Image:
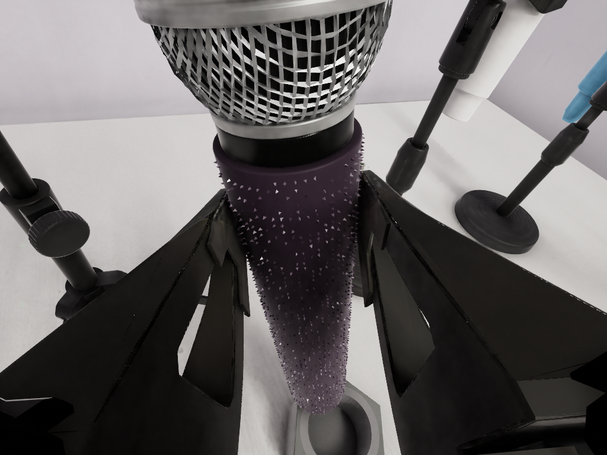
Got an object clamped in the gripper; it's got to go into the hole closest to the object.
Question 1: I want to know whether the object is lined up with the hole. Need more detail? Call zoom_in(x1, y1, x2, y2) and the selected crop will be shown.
zoom_in(220, 225, 450, 455)
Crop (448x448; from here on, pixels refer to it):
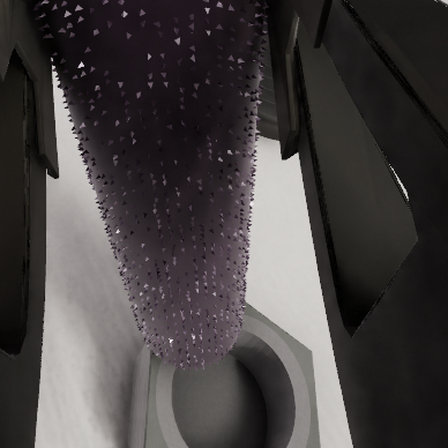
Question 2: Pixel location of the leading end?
(190, 312)
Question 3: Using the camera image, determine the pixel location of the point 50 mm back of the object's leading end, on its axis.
(182, 247)
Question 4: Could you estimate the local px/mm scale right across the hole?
2.9
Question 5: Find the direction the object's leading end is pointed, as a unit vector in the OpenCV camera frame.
[0.08, 0.72, 0.69]
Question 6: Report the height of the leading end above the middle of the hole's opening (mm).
8 mm
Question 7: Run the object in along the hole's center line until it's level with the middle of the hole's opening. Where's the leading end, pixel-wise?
(185, 319)
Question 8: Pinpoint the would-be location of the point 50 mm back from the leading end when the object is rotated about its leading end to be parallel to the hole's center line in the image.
(225, 262)
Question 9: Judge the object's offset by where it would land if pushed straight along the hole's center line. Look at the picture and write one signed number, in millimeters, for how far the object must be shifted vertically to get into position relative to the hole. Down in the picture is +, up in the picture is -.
+23 mm
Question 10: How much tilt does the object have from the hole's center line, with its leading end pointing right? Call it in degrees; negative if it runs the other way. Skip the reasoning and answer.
14
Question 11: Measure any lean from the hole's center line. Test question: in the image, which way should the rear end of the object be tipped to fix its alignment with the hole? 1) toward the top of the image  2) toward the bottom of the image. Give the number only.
2
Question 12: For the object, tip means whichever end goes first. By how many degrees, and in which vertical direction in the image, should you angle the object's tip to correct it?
5° up
